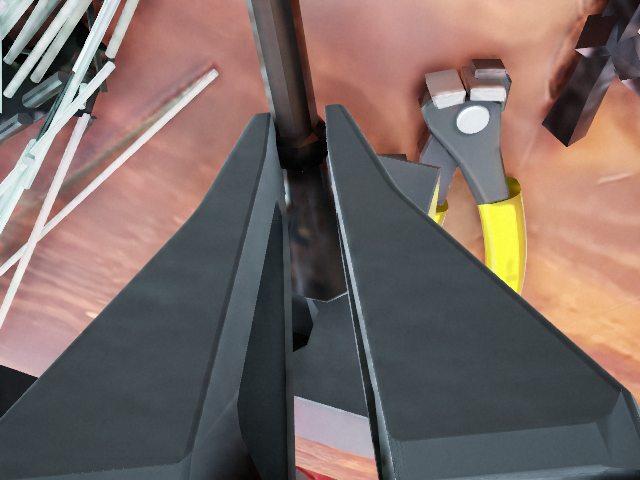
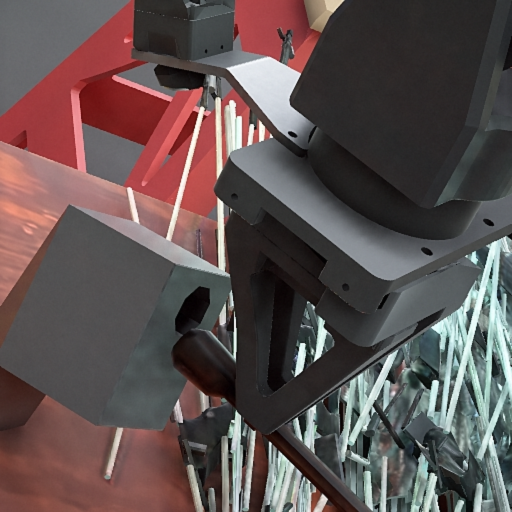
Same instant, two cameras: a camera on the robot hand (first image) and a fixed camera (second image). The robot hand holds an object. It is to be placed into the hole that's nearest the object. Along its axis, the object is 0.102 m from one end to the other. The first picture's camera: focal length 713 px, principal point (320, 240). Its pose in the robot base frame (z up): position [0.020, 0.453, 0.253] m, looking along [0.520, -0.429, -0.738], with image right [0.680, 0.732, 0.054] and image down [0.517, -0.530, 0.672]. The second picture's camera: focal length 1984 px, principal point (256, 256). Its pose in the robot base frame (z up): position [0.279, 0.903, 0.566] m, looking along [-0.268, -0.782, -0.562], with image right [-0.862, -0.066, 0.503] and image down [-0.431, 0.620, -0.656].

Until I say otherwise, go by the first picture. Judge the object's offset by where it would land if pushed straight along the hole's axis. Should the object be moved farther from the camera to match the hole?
No
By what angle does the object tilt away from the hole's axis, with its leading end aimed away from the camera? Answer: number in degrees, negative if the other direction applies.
-18
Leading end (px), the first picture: (325, 279)
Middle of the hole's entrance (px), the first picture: (270, 316)
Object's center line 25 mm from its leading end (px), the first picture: (309, 193)
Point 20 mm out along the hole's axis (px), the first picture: (256, 280)
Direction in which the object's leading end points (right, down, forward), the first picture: [0.13, 0.68, 0.72]
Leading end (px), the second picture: (183, 340)
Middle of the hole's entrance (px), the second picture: (192, 311)
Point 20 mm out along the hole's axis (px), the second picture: (237, 337)
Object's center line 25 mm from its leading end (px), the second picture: (233, 390)
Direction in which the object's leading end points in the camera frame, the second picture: [-0.70, -0.67, 0.27]
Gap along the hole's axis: 7 mm
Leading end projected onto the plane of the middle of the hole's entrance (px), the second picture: (167, 331)
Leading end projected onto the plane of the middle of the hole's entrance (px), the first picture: (328, 292)
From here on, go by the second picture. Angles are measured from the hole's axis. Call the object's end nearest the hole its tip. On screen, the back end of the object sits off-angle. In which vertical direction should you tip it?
Up
